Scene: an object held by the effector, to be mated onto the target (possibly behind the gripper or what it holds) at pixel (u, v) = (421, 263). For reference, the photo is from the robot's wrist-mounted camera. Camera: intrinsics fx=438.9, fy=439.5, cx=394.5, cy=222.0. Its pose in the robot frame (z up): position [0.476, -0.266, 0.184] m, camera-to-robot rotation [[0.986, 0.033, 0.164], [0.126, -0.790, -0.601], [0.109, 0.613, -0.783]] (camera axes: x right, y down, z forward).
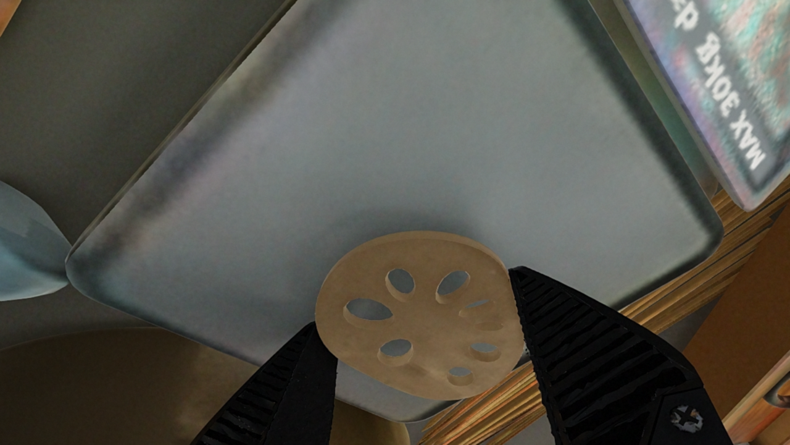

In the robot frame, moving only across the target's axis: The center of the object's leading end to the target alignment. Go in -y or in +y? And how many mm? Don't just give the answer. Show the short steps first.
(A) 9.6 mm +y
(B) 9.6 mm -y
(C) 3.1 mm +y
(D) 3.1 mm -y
Move right ≈ 2.1 mm, along [0.95, 0.31, 0.00]
Move away from the camera ≈ -9.4 mm, along [0.31, -0.95, 0.00]
y: 2.1 × 0.31 + -9.4 × -0.95 = 9.6 mm
Answer: A
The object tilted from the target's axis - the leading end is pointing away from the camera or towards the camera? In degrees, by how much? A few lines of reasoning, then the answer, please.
If it were straight, the object would be seen about 52° from end-on
It's seen about 46° from end-on
Its back end leans 52 - 46 = 6° towards the camera, so its leading end points away from the camera
Answer: Away, 6°
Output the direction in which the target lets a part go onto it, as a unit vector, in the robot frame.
[0.00, 0.00, -1.00]
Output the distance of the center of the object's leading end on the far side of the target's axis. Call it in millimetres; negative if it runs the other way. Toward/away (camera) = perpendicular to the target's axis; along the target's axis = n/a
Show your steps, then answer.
Leading end at (426, 321), target at (421, 263)
Gap along the axis ≈ 15.4 mm
Pushed straight on, it lands at (419, 285)
Its miss has a component of 20.3 px away from the camera
Scale that way ≈ 2.17 px/mm
Offset = 20.3 / 2.17 = 9.4 mm
Answer: 9.4
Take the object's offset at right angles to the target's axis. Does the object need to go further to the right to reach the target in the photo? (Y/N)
Y
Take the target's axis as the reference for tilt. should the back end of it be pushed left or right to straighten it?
right
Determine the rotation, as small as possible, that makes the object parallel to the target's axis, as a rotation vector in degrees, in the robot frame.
[3, 10, 0]
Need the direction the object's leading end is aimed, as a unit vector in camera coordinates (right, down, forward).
[0.05, -0.55, 0.83]
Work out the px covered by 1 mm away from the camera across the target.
2.3
